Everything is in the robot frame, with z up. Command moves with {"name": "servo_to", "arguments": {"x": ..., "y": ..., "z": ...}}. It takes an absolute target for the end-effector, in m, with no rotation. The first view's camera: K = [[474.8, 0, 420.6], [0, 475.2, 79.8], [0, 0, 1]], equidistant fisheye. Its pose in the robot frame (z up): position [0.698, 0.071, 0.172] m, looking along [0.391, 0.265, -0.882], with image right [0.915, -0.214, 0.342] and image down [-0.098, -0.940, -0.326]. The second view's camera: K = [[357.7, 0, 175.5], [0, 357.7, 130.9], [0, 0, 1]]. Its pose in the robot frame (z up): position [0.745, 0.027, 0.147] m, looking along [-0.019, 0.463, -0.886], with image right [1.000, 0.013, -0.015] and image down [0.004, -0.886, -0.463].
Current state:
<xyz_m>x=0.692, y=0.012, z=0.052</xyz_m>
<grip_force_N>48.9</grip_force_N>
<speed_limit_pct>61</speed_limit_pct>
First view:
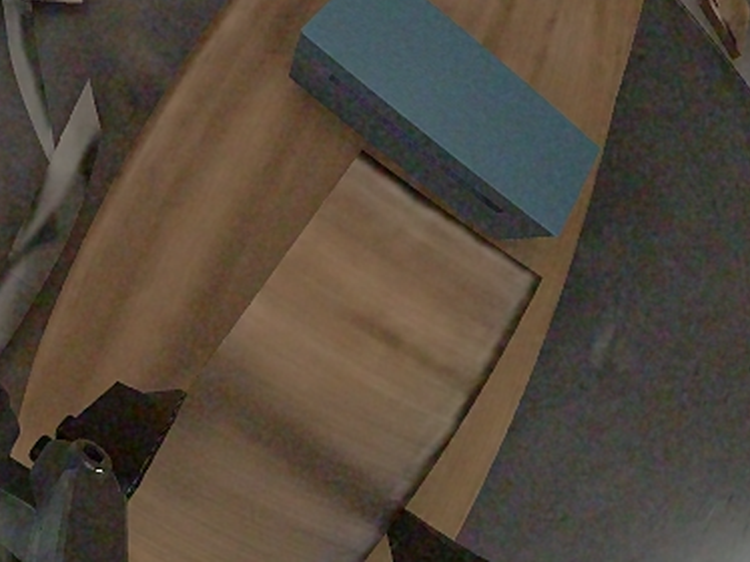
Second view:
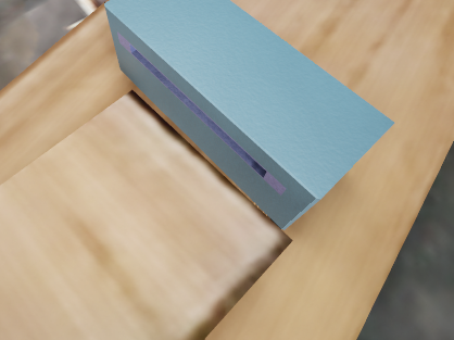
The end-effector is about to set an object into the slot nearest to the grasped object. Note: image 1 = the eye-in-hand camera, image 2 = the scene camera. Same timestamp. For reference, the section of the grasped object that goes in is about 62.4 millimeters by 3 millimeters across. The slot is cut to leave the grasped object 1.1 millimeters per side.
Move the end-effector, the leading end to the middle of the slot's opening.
{"name": "servo_to", "arguments": {"x": 0.689, "y": 0.034, "z": 0.044}}

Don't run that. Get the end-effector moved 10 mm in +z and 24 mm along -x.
{"name": "servo_to", "arguments": {"x": 0.668, "y": 0.012, "z": 0.062}}
